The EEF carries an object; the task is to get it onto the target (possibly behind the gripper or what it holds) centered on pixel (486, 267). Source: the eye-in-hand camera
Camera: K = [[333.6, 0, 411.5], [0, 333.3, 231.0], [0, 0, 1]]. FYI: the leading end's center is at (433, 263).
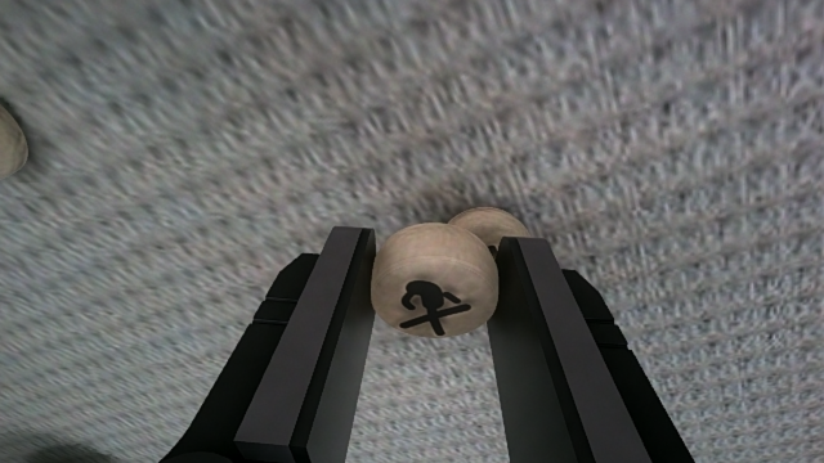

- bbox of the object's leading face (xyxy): [377, 219, 492, 299]
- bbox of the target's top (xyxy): [439, 226, 535, 302]
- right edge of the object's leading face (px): (492, 259)
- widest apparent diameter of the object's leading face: 115 px
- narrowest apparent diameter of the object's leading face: 80 px
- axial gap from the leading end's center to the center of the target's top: 11.1 mm
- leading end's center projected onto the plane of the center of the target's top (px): (434, 235)

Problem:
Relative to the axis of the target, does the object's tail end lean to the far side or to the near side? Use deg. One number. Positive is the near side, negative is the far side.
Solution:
-10

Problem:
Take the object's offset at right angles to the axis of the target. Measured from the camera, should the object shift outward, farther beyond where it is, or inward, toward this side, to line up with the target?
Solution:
Outward

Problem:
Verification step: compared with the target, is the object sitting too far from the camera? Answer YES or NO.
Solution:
NO
